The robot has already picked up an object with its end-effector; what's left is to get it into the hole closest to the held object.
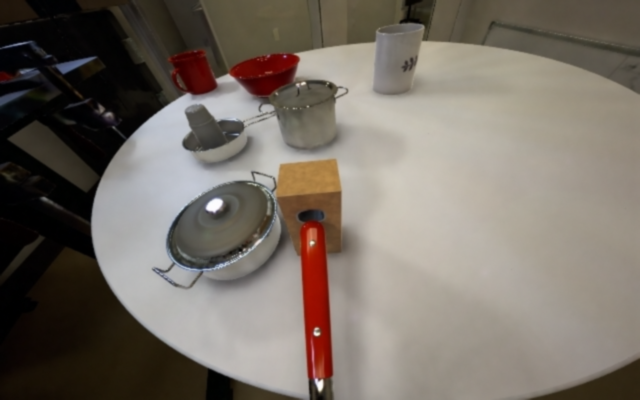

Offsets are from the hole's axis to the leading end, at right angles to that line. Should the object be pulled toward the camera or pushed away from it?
pulled
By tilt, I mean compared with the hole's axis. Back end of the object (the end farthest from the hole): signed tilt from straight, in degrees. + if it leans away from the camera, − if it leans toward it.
14°
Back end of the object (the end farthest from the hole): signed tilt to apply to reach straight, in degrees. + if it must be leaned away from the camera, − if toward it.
-14°
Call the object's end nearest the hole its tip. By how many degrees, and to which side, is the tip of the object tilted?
2° to the left
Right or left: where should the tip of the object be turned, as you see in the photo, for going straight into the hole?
right
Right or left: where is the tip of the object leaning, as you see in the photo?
left
